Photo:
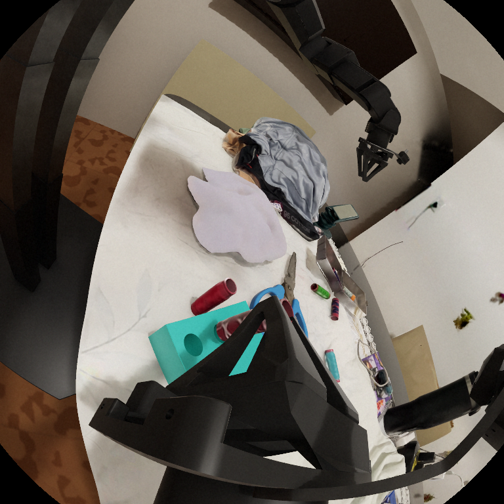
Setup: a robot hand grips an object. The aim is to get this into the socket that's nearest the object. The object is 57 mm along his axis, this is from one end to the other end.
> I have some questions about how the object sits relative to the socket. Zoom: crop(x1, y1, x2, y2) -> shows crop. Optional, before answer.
crop(180, 280, 280, 380)
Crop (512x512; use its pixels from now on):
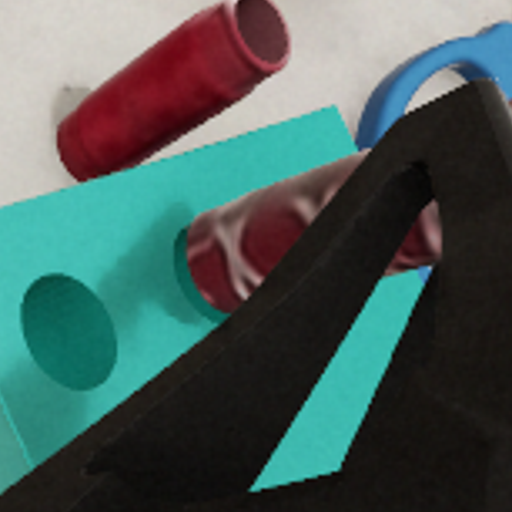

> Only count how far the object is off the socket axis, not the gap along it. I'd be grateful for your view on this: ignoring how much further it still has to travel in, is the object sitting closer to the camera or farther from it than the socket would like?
closer

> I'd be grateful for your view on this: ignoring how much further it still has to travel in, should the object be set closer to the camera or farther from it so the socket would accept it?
farther

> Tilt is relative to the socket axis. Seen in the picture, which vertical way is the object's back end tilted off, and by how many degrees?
Down, 6.1°

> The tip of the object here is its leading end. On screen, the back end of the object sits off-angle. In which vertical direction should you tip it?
Up

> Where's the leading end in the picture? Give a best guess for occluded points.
[219, 263]

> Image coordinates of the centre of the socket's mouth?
[214, 272]

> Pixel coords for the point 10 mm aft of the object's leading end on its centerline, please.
[267, 249]

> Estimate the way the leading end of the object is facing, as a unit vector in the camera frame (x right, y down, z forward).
[-0.74, 0.43, 0.52]

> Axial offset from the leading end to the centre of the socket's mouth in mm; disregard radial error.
10.3 mm

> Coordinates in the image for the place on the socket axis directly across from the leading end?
[254, 254]

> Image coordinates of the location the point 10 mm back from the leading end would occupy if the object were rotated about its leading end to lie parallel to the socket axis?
[261, 243]

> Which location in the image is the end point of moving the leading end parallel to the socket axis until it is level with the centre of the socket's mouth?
[180, 281]
